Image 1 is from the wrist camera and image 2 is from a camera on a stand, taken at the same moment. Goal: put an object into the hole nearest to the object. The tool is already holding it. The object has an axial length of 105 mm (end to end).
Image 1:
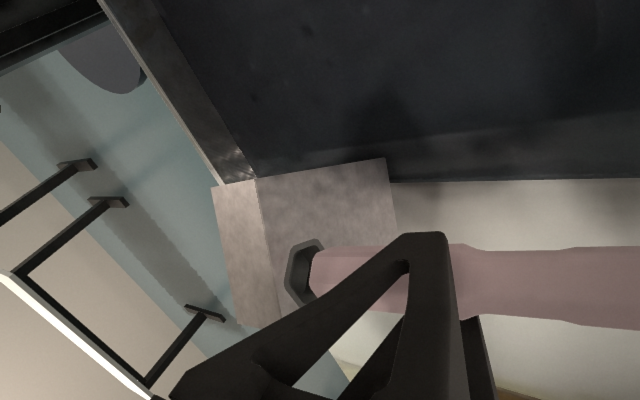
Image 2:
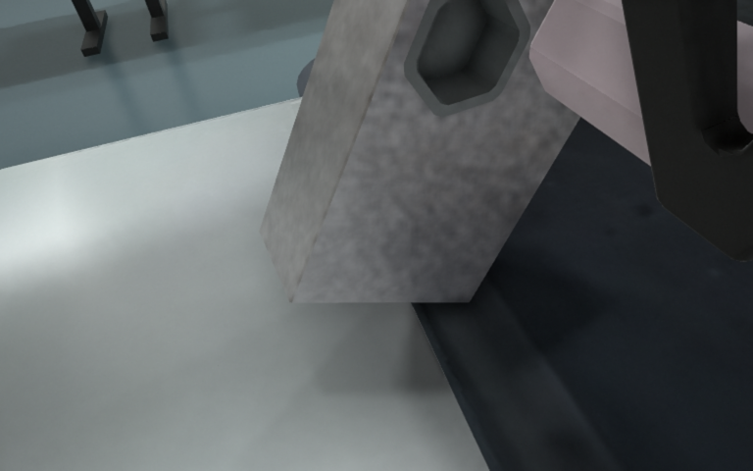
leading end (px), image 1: (326, 275)
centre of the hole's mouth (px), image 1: (310, 273)
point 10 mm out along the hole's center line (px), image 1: (326, 274)
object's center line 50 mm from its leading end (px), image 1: (451, 280)
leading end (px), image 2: (576, 33)
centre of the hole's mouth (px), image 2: (469, 50)
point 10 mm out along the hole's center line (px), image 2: (494, 67)
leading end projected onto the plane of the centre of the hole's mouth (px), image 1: (288, 273)

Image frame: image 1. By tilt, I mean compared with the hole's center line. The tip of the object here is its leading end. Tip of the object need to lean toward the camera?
No

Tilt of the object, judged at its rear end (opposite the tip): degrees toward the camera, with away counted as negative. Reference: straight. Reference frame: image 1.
-2°

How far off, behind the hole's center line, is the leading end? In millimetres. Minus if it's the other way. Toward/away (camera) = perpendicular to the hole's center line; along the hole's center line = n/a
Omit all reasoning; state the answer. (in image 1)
-12.7

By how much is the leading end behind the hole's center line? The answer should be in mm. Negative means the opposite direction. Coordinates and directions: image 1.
-12.7

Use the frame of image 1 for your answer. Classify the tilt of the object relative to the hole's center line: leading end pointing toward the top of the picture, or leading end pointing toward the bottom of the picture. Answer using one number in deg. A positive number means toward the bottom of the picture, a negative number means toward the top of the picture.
1
